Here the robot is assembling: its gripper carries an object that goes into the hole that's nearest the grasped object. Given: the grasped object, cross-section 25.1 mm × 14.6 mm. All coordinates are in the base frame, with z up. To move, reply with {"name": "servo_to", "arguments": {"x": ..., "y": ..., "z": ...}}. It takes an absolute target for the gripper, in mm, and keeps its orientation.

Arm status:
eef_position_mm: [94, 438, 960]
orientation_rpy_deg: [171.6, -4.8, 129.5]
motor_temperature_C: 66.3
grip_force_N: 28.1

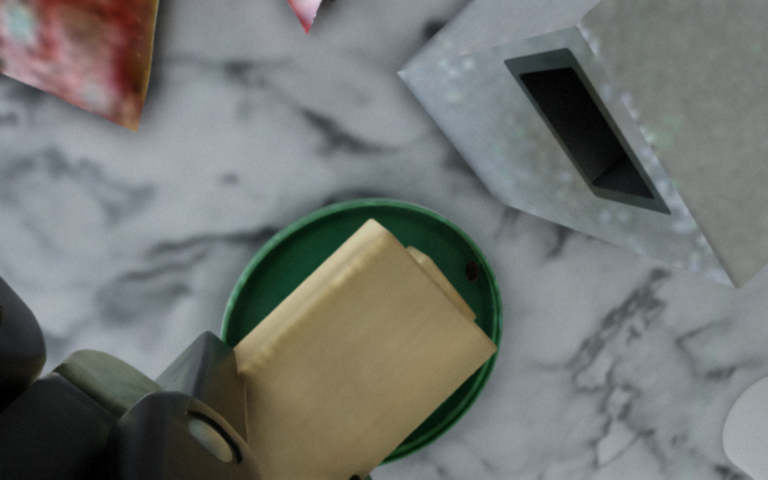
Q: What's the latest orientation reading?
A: [171.6, -4.8, 129.5]

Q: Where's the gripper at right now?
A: [94, 438, 960]
